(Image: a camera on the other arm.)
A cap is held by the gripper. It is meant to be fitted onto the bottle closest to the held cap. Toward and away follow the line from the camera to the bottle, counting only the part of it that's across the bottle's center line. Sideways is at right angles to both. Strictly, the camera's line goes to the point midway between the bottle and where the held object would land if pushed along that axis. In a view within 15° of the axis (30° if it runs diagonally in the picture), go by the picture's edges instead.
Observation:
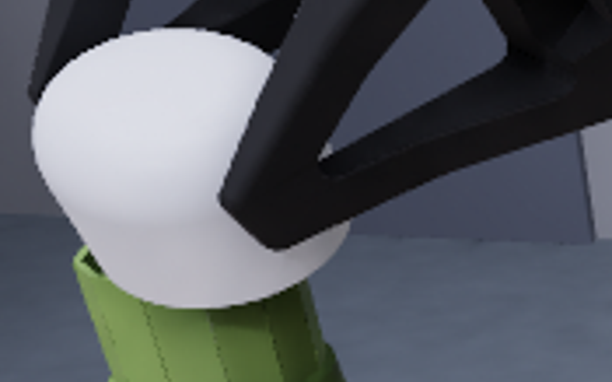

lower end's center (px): (227, 223)
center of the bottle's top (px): (187, 247)
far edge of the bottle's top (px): (179, 217)
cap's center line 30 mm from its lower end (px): (150, 82)
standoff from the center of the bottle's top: 8.4 mm
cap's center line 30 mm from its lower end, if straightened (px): (177, 51)
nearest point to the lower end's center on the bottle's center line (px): (174, 204)
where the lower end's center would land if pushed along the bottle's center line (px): (239, 268)
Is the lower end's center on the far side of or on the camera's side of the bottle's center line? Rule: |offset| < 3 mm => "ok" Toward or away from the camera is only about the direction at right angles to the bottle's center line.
camera's side
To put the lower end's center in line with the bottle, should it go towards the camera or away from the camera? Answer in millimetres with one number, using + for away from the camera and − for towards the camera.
15.3
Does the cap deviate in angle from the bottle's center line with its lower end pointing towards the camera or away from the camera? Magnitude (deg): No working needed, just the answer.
away, 20.5°
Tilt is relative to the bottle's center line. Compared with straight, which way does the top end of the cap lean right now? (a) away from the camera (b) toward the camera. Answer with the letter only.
b
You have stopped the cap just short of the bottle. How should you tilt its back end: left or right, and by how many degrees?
Right, 10.0°
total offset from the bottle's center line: 17.1 mm
